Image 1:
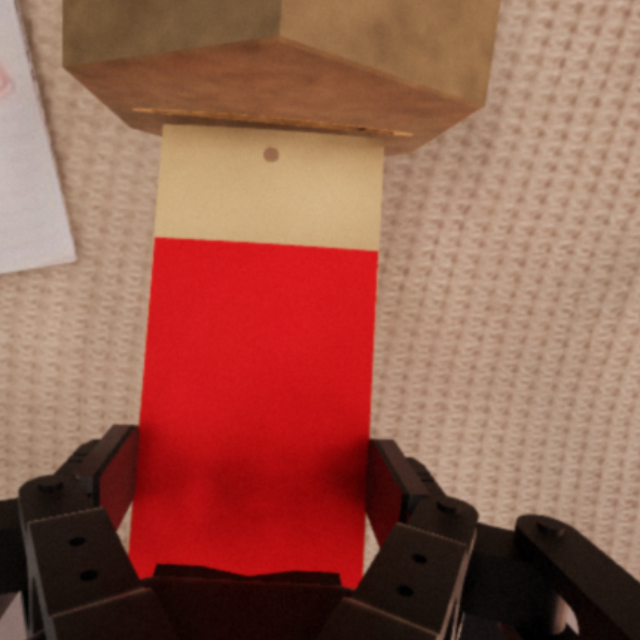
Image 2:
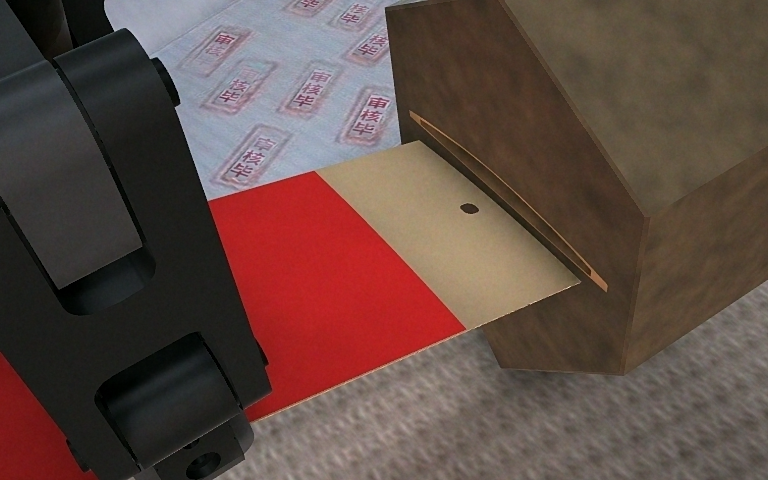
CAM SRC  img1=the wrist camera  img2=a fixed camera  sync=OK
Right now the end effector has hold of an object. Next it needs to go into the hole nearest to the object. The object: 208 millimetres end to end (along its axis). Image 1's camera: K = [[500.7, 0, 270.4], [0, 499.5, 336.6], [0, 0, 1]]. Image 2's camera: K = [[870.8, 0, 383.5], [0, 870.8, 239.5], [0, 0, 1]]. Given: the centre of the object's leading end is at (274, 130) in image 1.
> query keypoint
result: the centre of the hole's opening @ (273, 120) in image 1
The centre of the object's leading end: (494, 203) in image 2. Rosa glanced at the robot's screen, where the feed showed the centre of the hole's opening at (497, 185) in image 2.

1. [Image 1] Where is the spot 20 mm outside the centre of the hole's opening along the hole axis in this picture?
(268, 188)

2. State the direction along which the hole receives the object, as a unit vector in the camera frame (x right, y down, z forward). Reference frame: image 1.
[0.08, -0.98, -0.17]

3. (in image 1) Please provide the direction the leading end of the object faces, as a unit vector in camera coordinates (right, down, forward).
[0.06, -1.00, 0.07]

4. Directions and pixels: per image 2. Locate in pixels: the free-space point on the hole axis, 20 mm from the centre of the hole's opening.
(436, 218)

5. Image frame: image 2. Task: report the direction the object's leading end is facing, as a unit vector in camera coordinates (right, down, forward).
[0.83, -0.29, 0.47]

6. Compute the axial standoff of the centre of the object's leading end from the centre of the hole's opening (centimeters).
0.2 cm

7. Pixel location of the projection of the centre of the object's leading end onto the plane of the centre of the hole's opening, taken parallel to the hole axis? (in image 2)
(498, 200)

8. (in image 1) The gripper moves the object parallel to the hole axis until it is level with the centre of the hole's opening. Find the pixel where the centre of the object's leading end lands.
(274, 124)

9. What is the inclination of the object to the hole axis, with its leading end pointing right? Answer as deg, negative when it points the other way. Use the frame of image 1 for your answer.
-1

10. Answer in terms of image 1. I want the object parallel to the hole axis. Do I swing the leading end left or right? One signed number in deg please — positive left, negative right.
-1

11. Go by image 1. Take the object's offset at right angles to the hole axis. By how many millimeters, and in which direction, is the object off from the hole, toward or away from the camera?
5 mm away from the camera

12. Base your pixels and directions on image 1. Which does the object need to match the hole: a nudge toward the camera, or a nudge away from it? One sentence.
It needs a nudge toward the camera.

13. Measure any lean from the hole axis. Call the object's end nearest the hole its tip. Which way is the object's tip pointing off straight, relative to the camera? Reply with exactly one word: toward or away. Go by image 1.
away

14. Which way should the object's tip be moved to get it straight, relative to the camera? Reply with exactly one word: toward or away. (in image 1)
toward

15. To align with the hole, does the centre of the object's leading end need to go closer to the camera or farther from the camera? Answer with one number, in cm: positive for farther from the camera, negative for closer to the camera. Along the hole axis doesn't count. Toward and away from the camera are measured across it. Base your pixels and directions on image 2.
-0.4
